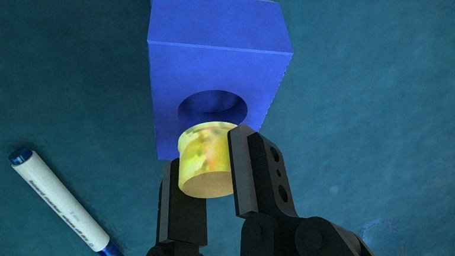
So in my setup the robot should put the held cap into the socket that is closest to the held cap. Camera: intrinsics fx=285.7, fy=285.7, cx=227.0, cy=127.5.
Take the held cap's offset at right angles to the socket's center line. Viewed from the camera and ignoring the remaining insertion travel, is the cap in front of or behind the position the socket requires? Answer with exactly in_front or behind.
behind
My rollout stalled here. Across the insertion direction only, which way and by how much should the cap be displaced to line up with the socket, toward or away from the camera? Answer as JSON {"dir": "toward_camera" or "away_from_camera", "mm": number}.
{"dir": "toward_camera", "mm": 3.7}
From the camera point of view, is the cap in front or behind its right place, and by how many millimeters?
Behind, 3.7 mm
